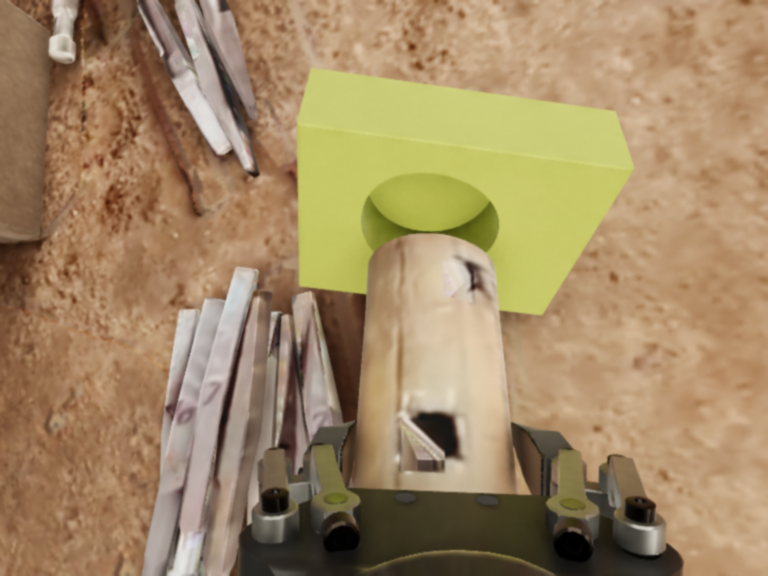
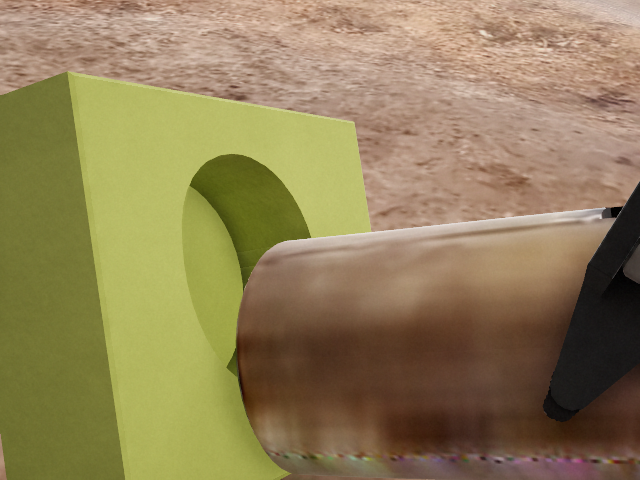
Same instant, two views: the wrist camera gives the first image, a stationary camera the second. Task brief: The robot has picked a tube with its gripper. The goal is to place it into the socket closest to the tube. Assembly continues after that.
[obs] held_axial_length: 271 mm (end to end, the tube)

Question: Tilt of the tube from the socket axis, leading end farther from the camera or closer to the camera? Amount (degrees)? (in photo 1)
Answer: 4° closer
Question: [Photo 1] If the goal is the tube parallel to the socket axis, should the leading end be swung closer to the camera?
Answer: no
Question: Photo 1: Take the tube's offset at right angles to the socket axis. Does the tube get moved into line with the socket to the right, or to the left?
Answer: left
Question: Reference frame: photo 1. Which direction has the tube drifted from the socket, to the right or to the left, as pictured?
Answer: It has drifted to the right.
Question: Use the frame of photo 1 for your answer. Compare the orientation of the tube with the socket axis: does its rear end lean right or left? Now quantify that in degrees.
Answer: 1° right
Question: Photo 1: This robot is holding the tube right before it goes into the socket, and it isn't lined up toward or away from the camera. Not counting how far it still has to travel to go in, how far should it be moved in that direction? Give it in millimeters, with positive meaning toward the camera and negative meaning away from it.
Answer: +26 mm
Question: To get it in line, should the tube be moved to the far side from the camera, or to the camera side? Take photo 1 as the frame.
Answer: To the camera side, 26 mm.
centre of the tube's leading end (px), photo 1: (428, 271)
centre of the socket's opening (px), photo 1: (426, 228)
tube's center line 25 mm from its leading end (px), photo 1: (428, 315)
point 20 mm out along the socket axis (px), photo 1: (425, 261)
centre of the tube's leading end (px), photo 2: (295, 356)
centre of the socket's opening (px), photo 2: (256, 269)
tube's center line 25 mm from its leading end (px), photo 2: (375, 354)
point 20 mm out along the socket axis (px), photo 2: (317, 259)
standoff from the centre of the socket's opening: 5 mm
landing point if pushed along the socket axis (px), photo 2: (281, 357)
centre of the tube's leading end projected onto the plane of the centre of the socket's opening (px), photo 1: (428, 264)
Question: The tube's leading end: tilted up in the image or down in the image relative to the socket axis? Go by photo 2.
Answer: up
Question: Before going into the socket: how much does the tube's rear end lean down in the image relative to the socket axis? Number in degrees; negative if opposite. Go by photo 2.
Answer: 4
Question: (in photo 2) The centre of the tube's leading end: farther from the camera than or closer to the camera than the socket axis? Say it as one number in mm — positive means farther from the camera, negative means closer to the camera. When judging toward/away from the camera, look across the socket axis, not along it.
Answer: 7
